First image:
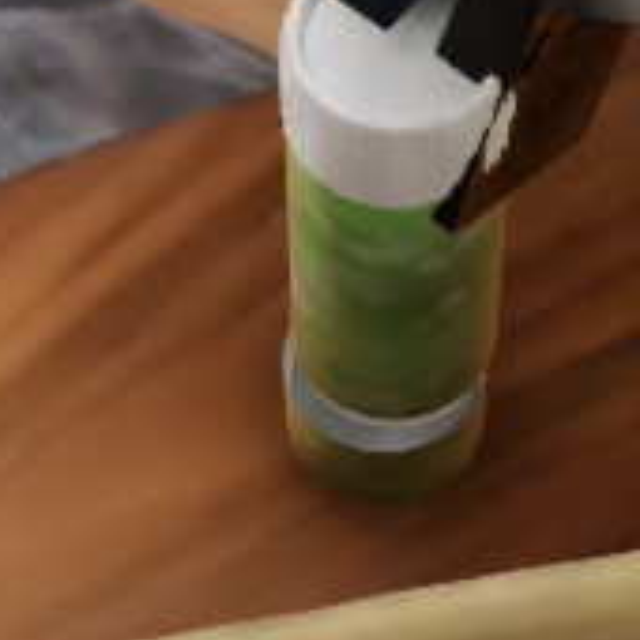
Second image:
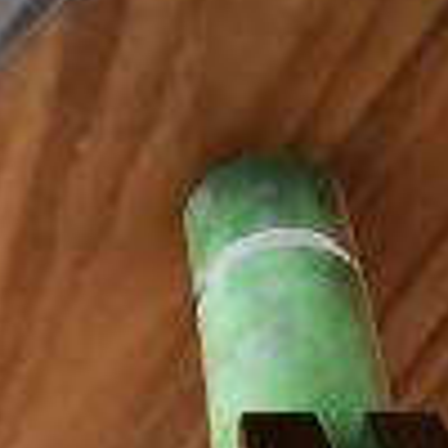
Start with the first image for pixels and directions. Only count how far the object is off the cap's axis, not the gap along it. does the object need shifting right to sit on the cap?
no

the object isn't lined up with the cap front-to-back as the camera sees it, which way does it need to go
forward, toward the camera

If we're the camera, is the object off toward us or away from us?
away from us

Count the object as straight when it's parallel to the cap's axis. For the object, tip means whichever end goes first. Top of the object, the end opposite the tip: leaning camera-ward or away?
Away
